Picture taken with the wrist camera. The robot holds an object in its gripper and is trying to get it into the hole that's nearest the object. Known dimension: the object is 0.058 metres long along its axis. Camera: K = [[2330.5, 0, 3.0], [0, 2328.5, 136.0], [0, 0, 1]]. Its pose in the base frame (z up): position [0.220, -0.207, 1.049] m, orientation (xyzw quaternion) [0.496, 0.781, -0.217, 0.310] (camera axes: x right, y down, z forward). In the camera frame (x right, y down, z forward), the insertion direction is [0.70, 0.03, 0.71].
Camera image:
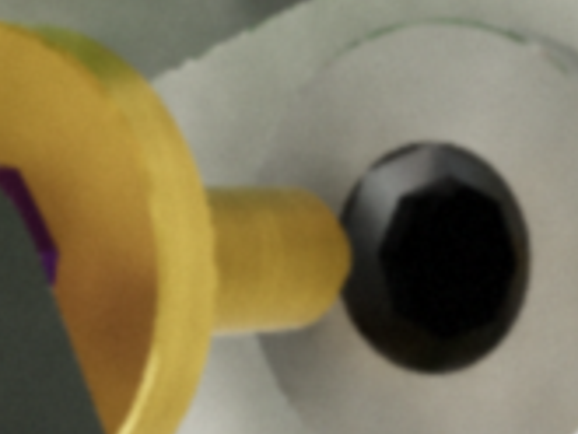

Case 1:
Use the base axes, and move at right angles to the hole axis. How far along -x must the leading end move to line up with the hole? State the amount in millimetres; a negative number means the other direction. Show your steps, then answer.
Move down in the image ≈ 0.2 mm, along [0.89, 0.45, 0.00]
Move farther from the camera ≈ -7.1 mm, along [0.45, -0.89, 0.00]
x: 0.2 × 0.89 + -7.1 × 0.45 = -3.0 mm
=> 3.0
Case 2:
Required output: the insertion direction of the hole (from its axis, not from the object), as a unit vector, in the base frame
[0.00, 0.00, -1.00]
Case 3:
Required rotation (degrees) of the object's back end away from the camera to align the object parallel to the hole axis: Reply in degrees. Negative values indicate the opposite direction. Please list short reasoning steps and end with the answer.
If it were straight, the object would be seen about 37° from end-on
It's seen about 36° from end-on
Its back end leans 37 - 36 = 1° closer to the camera, so its leading end points farther from the camera
=> 1
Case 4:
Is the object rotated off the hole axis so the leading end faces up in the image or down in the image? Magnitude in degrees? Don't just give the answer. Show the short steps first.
Leading end at [317, 255]
20 mm back along its center line: [80, 267]
If it were straight, that would be at [75, 256]
The difference has a component of 10.2 px down in the image
At about 20.06 px/mm, that's 10.2 / 20.06 = 0.5 mm
Its back end leans asin(0.5 / 20) = 1° that way, so its leading end points up in the image
=> 1 deg up
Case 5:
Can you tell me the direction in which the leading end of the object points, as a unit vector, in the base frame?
[-0.02, -0.02, -1.00]
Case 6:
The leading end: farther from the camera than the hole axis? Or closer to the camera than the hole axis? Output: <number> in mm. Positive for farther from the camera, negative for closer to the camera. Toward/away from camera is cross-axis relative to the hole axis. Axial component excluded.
7.1
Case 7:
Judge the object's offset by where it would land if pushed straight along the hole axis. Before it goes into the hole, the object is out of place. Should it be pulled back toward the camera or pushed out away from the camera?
Pulled back
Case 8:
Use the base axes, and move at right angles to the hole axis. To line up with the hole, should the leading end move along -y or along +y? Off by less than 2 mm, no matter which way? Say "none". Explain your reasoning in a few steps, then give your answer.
Move down in the image ≈ 0.2 mm, along [0.89, 0.45, 0.00]
Move farther from the camera ≈ -7.1 mm, along [0.45, -0.89, 0.00]
y: 0.2 × 0.45 + -7.1 × -0.89 = 6.4 mm
=> +y
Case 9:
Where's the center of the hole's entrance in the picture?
[429, 257]
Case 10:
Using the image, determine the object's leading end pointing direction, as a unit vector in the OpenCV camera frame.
[0.69, 0.01, 0.72]
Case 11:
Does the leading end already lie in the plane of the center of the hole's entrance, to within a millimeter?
yes
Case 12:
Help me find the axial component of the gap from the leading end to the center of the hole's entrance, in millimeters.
0.5
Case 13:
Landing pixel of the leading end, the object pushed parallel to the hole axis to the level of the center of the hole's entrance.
[322, 254]
